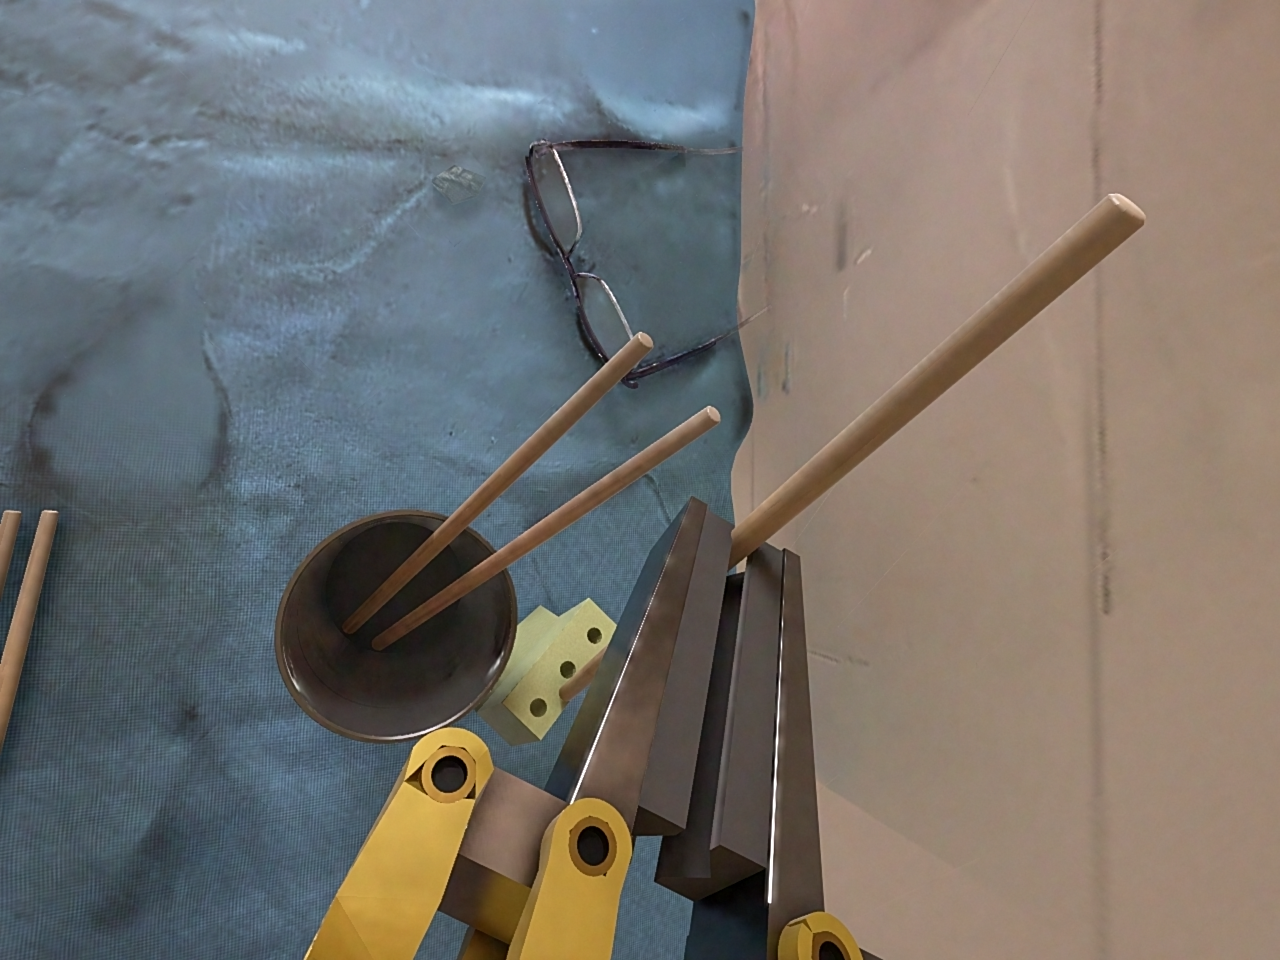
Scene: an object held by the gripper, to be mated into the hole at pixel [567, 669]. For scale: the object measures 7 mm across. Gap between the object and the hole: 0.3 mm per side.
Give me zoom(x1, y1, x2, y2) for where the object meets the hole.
zoom(520, 640, 620, 740)
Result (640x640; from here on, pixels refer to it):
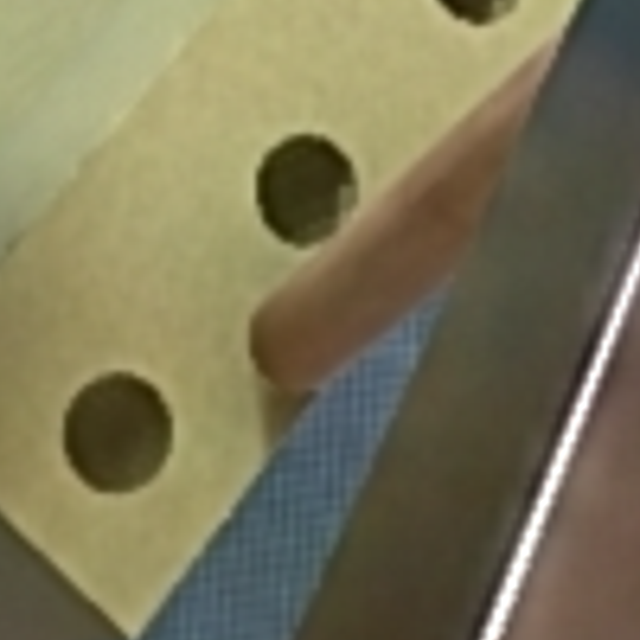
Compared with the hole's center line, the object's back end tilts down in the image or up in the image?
up
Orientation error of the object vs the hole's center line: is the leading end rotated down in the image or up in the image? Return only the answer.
down
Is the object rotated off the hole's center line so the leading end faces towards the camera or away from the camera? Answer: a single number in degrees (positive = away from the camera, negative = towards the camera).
5
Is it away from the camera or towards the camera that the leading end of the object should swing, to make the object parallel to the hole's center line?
towards
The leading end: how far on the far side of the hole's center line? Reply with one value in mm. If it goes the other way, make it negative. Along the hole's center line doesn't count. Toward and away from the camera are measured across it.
-4.7
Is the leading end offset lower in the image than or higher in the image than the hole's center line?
lower
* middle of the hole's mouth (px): x=307, y=190
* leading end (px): x=296, y=340
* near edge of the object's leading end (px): x=248, y=360
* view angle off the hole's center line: 24 degrees
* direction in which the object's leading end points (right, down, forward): [-0.37, 0.52, 0.77]
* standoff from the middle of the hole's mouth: 1.7 mm
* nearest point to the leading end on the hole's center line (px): x=316, y=186
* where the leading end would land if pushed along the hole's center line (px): x=286, y=344
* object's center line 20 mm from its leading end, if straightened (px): x=420, y=297
